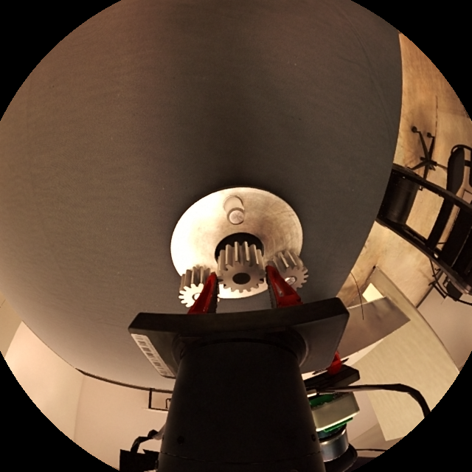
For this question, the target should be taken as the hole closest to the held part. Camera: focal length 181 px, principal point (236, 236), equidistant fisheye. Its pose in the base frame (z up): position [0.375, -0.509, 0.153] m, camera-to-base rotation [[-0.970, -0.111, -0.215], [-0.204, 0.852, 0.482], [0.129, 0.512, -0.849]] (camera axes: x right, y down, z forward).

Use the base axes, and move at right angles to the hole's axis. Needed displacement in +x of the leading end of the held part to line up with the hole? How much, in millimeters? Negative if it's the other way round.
-1.4

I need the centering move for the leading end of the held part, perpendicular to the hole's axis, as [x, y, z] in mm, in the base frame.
[-1.4, 1.9, 0.0]

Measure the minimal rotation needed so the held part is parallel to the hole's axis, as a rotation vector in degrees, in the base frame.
[5, -5, 0]

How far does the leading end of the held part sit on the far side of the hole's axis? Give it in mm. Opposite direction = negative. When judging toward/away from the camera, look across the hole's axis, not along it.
-2.4

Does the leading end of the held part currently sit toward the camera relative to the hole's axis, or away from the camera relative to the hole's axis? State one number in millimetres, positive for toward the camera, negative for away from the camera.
2.4
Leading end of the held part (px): (240, 258)
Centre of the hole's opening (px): (239, 254)
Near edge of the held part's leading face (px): (235, 241)
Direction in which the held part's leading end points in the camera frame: [-0.02, -0.58, 0.82]
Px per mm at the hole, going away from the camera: 0.8
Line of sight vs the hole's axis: 38°
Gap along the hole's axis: 9.9 mm
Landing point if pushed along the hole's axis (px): (238, 252)
